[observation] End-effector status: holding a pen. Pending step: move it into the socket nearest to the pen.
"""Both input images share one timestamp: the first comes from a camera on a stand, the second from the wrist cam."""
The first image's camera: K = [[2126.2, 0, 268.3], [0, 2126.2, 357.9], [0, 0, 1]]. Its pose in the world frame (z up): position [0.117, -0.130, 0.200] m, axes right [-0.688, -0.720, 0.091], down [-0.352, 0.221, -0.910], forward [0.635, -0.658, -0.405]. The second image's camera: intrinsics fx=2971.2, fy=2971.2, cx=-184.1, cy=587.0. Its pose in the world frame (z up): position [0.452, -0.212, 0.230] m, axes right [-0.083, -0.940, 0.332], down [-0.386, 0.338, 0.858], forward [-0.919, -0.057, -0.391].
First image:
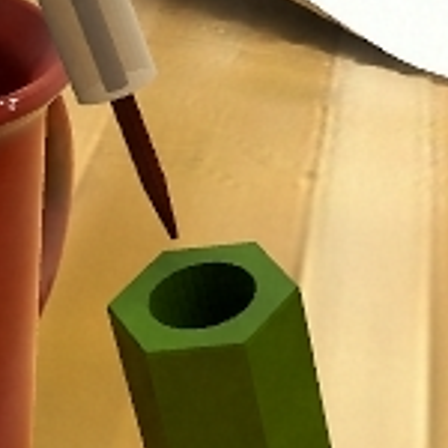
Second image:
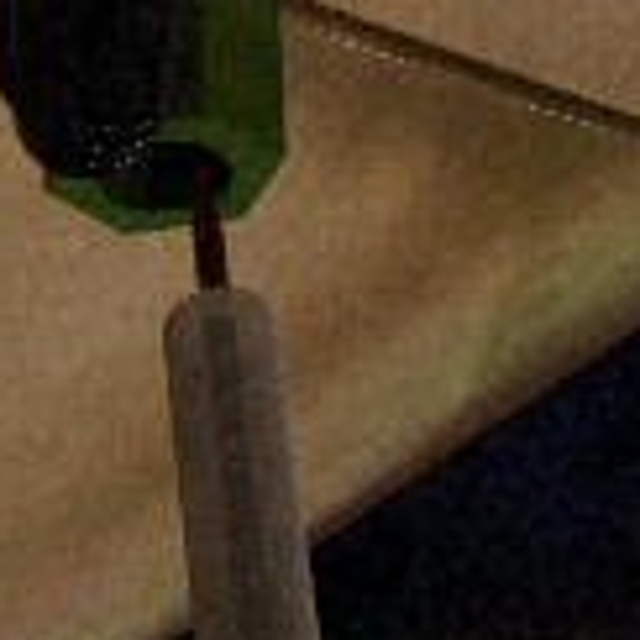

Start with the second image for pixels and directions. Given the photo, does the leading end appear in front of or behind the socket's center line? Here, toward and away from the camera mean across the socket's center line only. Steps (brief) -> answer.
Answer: The second image: leading end at (200, 171), socket at (164, 176)
The first image: leading end at (174, 238), socket at (202, 295)
Let g be the gap along the axis, d the offset away from the second image's camera, and s the offset to the right in the second image
s ≈ 2.7 mm
In the second image it looks -0.3 mm out along the axis: 0.86 g + 0.51 d = -0.3
In the first image it looks 6.0 mm out along the axis: 0.81 g - 0.46 d + 0.36 s = 6.0
Solving: g = 3.0 mm, d = -5.6 mm
Final answer: In front

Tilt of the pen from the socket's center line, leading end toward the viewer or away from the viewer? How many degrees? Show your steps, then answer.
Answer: If it were straight, the pen would be seen about 59° from end-on
It's seen about 44° from end-on
Its tail end leans 59 - 44 = 15° toward the viewer, so its leading end points away from the viewer
Final answer: Away, 15°
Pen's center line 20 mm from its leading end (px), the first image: (102, 48)
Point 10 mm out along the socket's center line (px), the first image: (182, 209)
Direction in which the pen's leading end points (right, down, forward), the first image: [0.32, 0.86, 0.39]
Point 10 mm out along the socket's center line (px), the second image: (167, 292)
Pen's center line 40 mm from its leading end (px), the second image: (249, 590)
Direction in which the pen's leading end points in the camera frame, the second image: [0.00, -0.78, 0.63]
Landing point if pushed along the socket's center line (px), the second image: (198, 136)
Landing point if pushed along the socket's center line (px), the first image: (180, 262)

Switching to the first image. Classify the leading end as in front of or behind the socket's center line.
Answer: Behind
